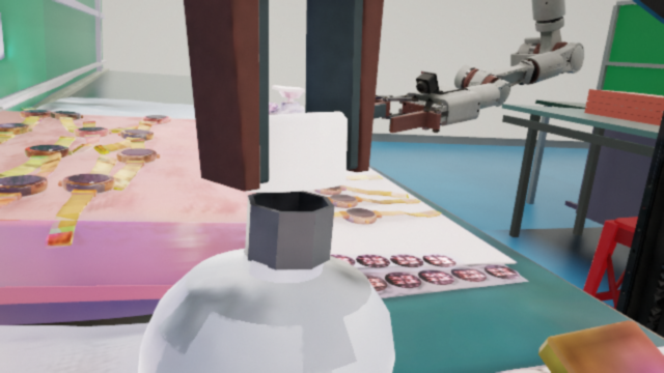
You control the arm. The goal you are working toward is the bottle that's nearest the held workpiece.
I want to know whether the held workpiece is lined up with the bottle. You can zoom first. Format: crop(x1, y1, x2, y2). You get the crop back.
crop(220, 100, 370, 250)
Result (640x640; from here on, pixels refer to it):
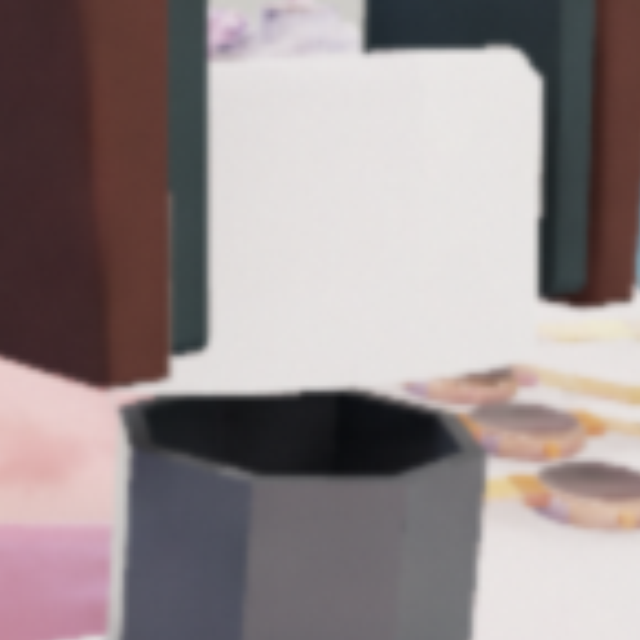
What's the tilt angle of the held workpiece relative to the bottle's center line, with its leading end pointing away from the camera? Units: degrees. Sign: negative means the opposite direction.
-8
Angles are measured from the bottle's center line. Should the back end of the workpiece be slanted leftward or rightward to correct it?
It should be slanted rightward.
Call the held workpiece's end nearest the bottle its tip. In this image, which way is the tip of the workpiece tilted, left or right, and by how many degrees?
Right, 8 degrees
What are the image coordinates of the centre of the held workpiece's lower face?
[315, 364]
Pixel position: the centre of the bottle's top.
[300, 430]
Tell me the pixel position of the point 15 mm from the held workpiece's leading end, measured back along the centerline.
[300, 123]
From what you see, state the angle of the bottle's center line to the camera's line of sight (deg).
74°
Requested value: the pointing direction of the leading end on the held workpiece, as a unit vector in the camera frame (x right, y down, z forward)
[0.06, 0.99, 0.11]
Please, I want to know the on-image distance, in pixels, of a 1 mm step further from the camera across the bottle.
4.5
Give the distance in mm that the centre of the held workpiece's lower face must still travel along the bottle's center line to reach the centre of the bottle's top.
3.5 mm
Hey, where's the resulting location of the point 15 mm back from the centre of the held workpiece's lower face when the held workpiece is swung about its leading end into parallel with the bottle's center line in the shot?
[332, 126]
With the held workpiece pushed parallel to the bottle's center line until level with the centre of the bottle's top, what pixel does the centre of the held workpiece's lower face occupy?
[312, 417]
